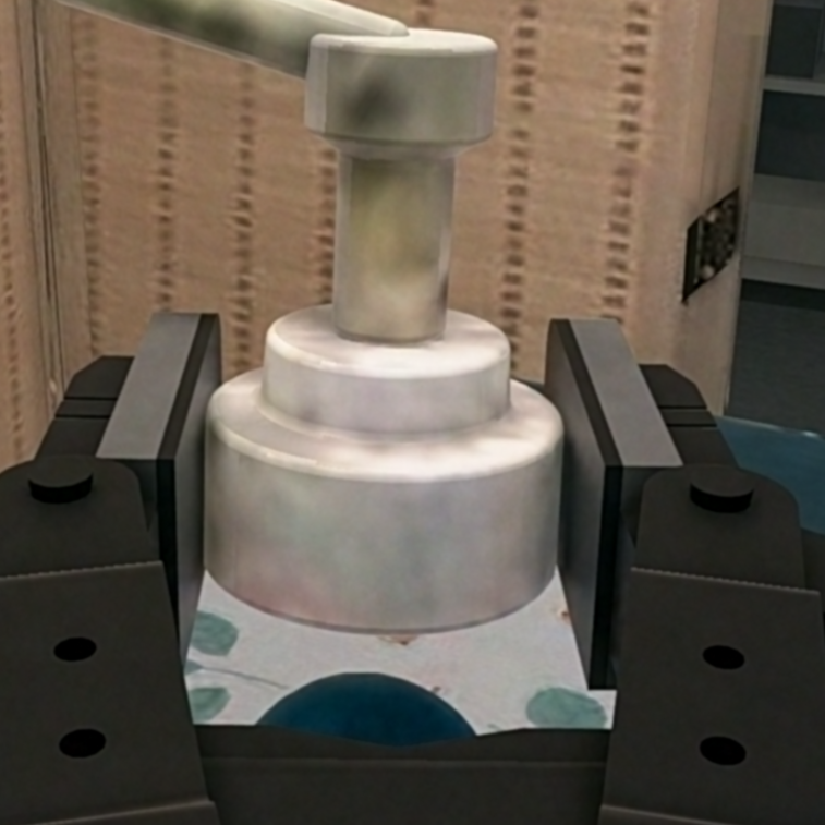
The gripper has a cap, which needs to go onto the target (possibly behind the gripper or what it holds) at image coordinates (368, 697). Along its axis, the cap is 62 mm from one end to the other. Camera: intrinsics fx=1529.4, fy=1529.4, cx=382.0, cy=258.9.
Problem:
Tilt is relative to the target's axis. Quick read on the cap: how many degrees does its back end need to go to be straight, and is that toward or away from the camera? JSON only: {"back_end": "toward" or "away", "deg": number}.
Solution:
{"back_end": "toward", "deg": 4}

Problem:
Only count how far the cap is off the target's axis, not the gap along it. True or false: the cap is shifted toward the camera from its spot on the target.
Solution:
False

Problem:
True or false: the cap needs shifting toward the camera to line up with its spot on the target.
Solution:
True
